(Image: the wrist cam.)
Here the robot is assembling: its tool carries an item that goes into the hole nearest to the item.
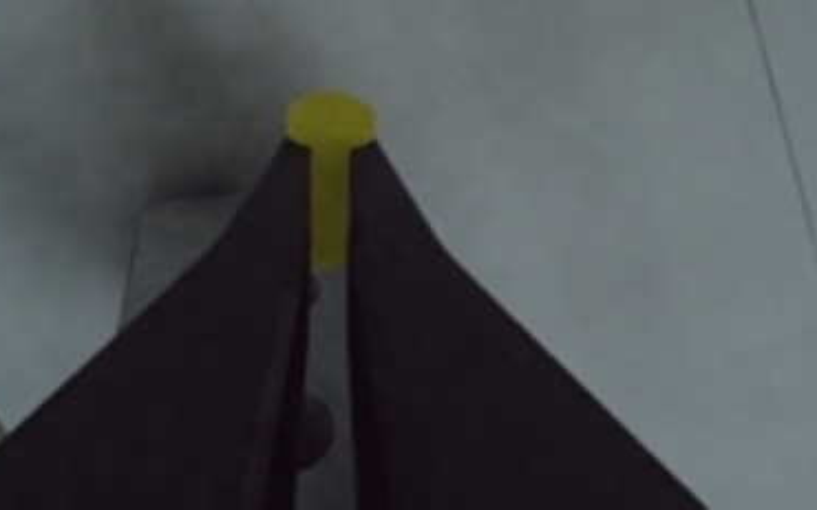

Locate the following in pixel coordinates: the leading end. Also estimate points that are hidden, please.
(322, 261)

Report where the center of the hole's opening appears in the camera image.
(286, 429)

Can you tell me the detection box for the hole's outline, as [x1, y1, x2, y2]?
[238, 389, 335, 473]

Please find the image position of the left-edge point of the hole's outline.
(237, 434)

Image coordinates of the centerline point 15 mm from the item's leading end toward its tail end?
(328, 171)

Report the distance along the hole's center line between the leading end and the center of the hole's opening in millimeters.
29.2 mm

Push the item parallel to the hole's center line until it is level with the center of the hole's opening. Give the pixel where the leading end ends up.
(334, 419)

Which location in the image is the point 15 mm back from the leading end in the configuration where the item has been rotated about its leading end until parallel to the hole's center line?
(315, 169)

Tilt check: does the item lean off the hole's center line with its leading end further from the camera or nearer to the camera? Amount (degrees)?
2.8° further

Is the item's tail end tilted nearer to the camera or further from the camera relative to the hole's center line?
Nearer

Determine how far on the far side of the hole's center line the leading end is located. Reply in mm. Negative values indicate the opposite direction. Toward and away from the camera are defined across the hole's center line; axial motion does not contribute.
1.0

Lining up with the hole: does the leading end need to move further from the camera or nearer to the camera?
Nearer

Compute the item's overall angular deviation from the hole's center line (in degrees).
7.0
